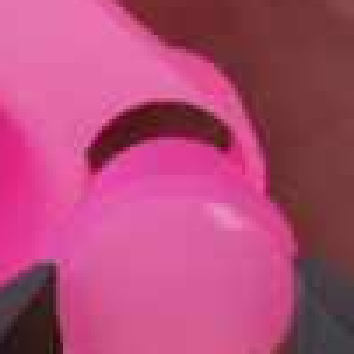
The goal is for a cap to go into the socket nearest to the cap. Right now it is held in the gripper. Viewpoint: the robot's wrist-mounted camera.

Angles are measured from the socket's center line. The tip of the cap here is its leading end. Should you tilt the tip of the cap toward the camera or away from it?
away
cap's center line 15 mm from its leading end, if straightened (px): [175, 253]
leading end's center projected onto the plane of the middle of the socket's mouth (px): [165, 183]

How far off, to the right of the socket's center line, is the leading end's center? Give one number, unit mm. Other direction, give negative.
+0.2
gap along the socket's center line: 15.0 mm
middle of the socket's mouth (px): [164, 185]
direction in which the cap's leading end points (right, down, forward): [-0.06, -0.38, 0.92]
